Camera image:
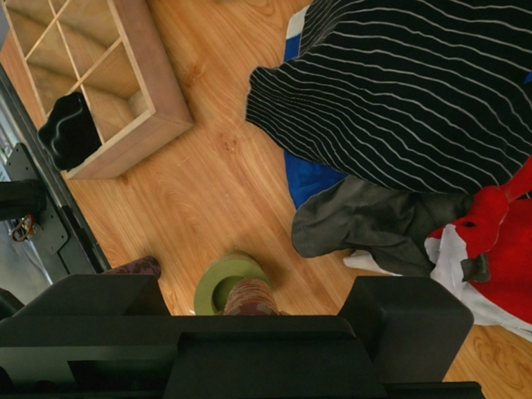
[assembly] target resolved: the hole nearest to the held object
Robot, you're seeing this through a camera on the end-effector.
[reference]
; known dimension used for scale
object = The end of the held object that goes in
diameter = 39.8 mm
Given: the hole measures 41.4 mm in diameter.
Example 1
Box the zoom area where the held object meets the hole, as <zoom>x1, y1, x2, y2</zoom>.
<zoom>180, 230, 310, 360</zoom>
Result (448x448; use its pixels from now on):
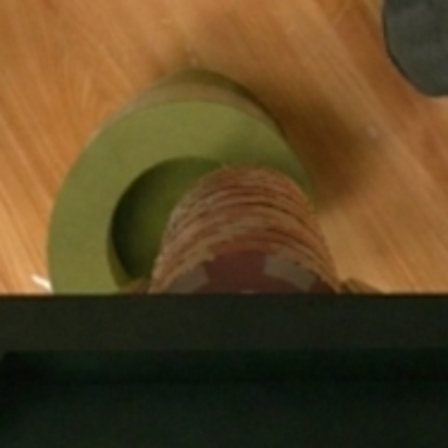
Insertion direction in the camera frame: [-0.16, 0.14, 0.98]
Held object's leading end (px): [243, 244]
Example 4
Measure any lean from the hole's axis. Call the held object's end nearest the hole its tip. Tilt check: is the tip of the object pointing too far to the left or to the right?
right
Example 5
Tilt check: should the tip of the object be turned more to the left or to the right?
left
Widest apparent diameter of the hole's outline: 169 px
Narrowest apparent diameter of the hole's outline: 154 px
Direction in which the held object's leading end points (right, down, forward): [-0.08, 0.15, 0.99]
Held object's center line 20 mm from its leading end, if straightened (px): [250, 274]
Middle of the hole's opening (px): [186, 237]
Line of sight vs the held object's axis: 17.4 degrees
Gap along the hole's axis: 9.0 mm
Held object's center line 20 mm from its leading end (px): [243, 274]
